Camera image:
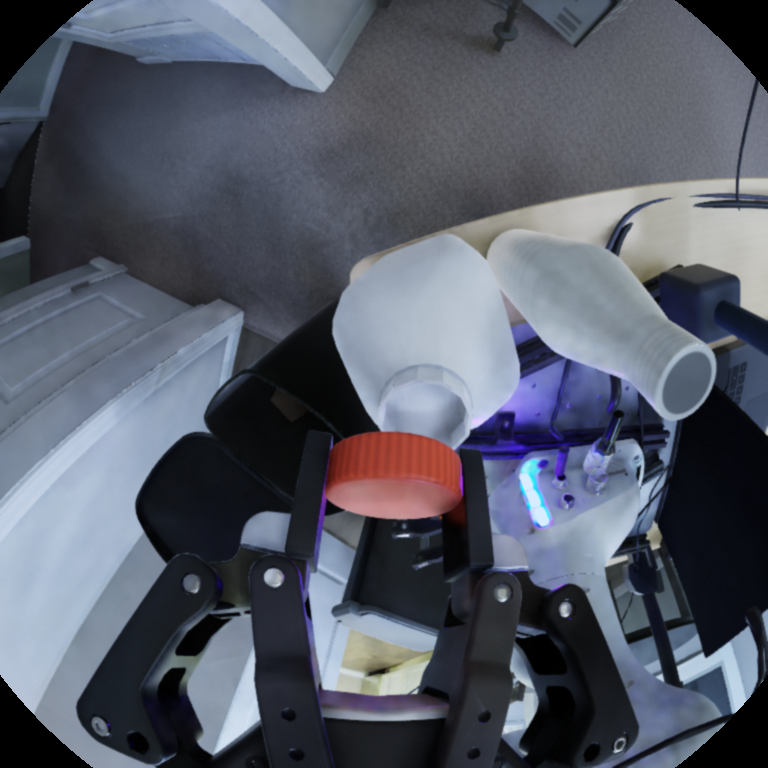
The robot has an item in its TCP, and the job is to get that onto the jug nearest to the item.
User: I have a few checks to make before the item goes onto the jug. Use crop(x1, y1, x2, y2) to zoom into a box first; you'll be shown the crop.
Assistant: crop(270, 320, 520, 570)
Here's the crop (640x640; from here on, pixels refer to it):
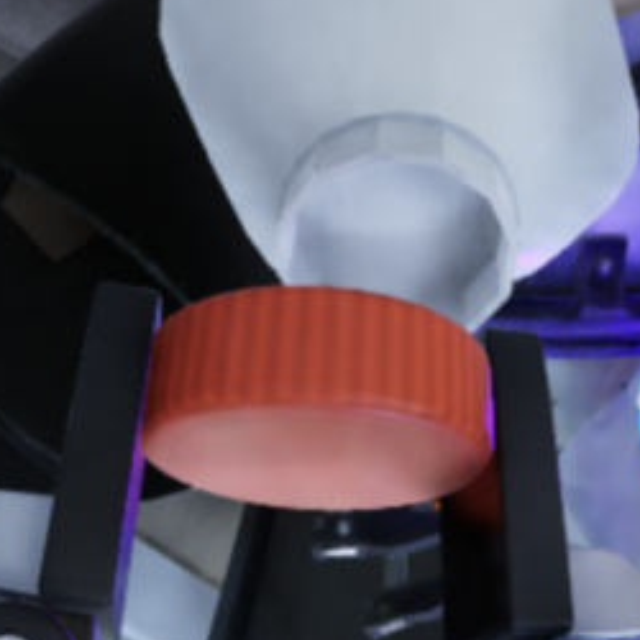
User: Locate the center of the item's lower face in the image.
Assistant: (318, 363)
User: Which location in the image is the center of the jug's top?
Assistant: (397, 261)
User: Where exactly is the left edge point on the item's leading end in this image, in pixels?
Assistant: (151, 351)
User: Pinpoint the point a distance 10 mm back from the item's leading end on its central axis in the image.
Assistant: (313, 443)
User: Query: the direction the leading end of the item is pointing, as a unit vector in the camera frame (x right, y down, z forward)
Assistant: [0.07, -0.79, 0.61]
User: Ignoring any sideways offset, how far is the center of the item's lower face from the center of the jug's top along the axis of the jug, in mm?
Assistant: 22.7 mm
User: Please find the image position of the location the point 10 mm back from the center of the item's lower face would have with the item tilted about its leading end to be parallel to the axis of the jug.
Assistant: (307, 423)
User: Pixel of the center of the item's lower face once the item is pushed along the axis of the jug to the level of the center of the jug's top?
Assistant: (337, 255)
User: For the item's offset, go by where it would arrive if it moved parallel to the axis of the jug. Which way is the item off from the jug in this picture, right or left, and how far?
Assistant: Left, 8.3 mm
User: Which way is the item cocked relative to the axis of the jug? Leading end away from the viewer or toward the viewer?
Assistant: Toward
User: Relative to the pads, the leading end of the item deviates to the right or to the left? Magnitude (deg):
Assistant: 0.0°
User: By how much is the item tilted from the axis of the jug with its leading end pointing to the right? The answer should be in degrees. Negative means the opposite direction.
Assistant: -4.7
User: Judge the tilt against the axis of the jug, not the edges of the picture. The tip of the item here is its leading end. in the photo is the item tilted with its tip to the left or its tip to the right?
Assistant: left
